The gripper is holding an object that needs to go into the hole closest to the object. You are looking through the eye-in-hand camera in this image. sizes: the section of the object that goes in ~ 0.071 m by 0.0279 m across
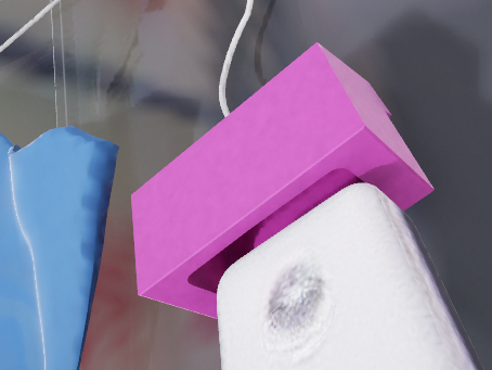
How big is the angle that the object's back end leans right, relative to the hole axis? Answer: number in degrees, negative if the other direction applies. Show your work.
Leading end at (306, 237)
30 mm back along its center line: (326, 313)
If it were straight, that would be at (335, 315)
The difference has a component of 7.5 px left
At about 3.18 px/mm, that's 7.5 / 3.18 = 2.4 mm
Its back end leans asin(2.4 / 30) = 5° that way, so its leading end points right
Answer: -5
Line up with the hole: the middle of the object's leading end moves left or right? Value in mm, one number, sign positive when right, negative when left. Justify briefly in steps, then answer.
Leading end at (306, 237), hole at (283, 239)
Gap along the axis ≈ 5.3 mm
Pushed straight in, it lands at (302, 225)
Its miss has a component of 22.7 px right
Scale that way ≈ 2.72 px/mm
Offset = 22.7 / 2.72 = 8.3 mm
Answer: -8.3
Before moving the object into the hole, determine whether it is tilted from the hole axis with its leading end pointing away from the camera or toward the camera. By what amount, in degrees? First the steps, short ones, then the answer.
If it were straight, the object would be seen about 58° from end-on
It's seen about 53° from end-on
Its back end leans 58 - 53 = 5° toward the camera, so its leading end points away from the camera
Answer: Away, 5°
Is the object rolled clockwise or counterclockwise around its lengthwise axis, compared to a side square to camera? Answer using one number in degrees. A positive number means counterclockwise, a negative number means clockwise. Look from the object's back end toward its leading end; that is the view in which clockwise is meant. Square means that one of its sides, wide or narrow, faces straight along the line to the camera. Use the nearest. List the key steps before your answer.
Across its leading end, its midline runs from (246, 277) to (372, 193)
Square to the camera, that would run from (227, 258) to (384, 216)
So it's rolled about 28° counterclockwise
Answer: +28
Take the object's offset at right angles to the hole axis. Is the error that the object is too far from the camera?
No
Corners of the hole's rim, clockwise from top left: (179, 280), (339, 162), (384, 197), (237, 300)
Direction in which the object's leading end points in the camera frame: [-0.19, -0.60, 0.78]
